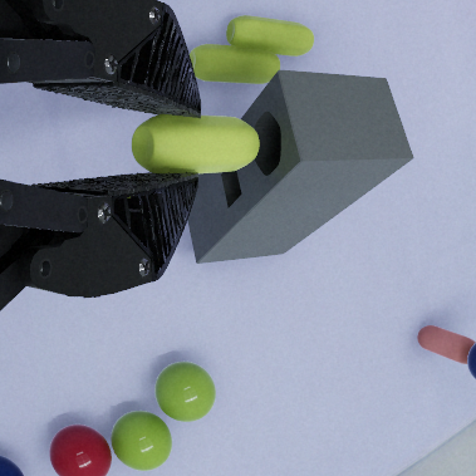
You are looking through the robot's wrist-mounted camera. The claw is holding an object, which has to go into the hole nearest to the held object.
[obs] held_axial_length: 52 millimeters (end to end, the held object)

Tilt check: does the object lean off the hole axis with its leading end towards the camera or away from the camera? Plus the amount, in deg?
away, 23°

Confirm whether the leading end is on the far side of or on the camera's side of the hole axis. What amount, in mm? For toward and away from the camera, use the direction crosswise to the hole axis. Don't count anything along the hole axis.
0 mm
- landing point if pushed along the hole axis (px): (266, 143)
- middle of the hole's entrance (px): (266, 143)
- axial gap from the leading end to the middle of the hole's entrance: 9 mm
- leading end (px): (247, 143)
